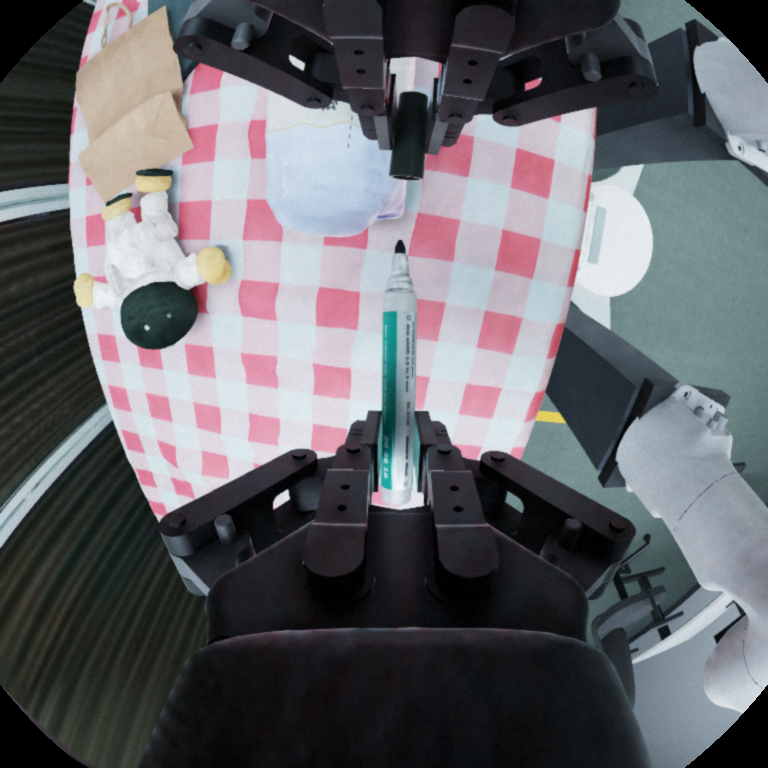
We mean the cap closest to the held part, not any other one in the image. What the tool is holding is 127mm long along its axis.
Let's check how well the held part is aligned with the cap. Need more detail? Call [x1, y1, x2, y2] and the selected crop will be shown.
[320, 130, 480, 290]
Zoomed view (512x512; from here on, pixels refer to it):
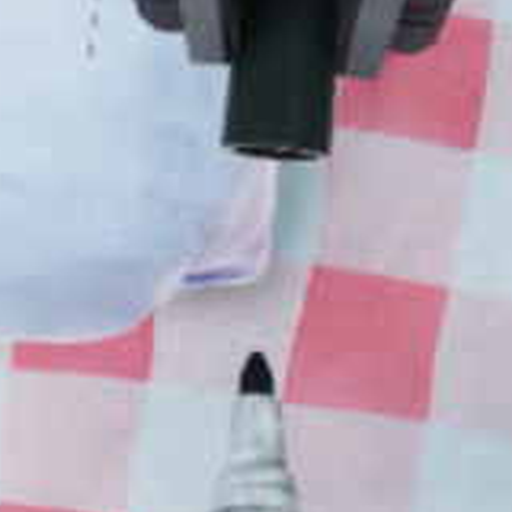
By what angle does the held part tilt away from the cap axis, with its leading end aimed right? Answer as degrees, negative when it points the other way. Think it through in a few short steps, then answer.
Leading end at (256, 352)
20 mm back along its center line: (256, 481)
If it were straight, that would be at (244, 481)
The difference has a component of 11.1 px right
At about 6.72 px/mm, that's 11.1 / 6.72 = 1.7 mm
Its back end leans asin(1.7 / 20) = 5° that way, so its leading end points left
Final answer: -5
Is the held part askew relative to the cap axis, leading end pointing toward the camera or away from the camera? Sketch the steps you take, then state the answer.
If it were straight, the held part would be seen about 94° from end-on
It's seen about 71° from end-on
Its back end leans 94 - 71 = 23° toward the camera, so its leading end points away from the camera
Final answer: away
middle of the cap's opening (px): (275, 153)
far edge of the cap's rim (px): (275, 158)
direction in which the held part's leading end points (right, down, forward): [0.01, -0.99, -0.10]
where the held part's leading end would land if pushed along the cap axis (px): (275, 152)
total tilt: 23°
